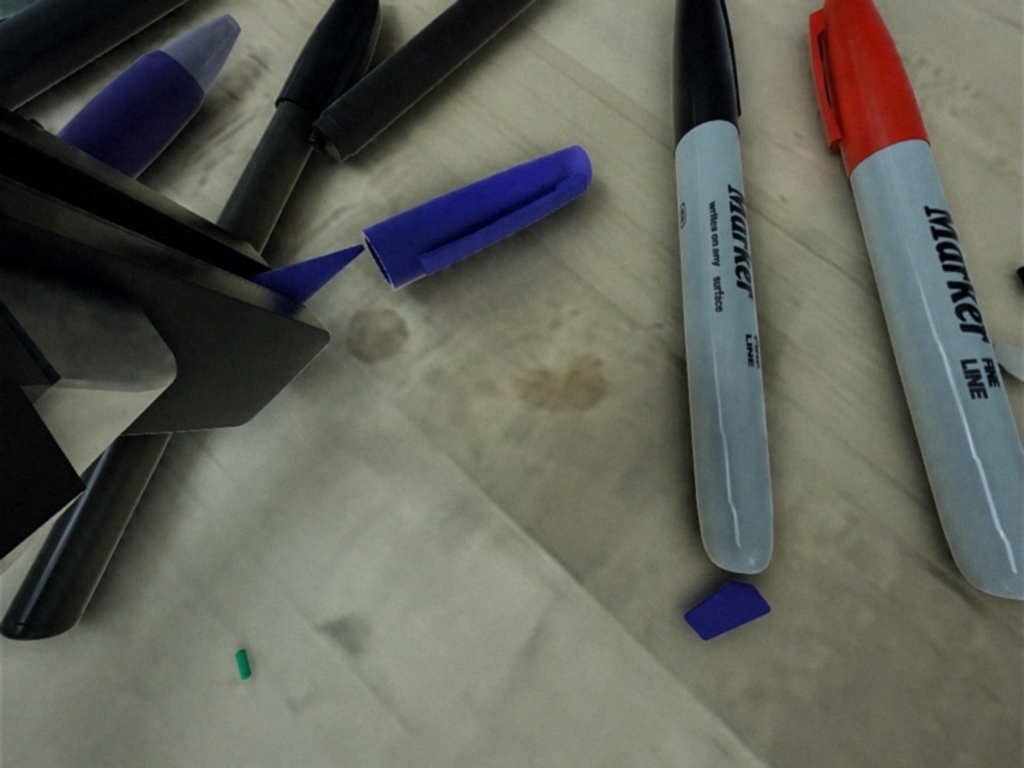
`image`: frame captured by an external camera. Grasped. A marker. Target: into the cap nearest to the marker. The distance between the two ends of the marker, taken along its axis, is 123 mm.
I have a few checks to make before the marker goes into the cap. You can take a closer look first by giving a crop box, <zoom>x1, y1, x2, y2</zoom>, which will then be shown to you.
<zoom>240, 160, 420, 340</zoom>
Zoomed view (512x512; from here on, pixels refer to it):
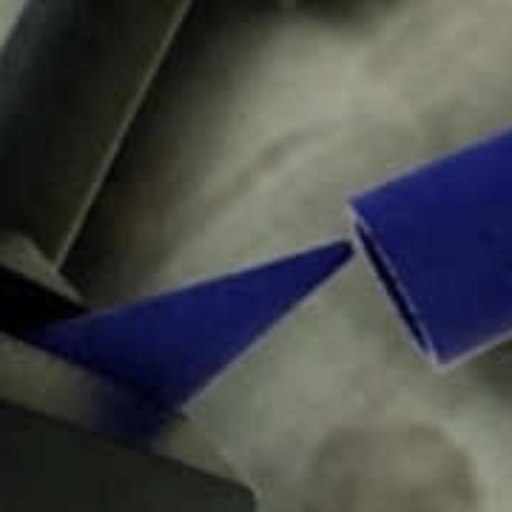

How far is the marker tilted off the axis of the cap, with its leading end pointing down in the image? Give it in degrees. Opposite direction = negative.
-4.4

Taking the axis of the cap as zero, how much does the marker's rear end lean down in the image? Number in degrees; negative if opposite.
4.4
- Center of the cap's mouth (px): (392,289)
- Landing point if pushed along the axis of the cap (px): (367,239)
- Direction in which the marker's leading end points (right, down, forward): [0.69, -0.61, 0.38]
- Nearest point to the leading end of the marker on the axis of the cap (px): (377,296)
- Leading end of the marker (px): (351,246)
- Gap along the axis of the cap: 1.1 mm
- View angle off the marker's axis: 73.0 deg

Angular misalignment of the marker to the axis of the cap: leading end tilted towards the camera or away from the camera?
Away

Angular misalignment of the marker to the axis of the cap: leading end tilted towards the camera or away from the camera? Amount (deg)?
Away, 12.2 deg
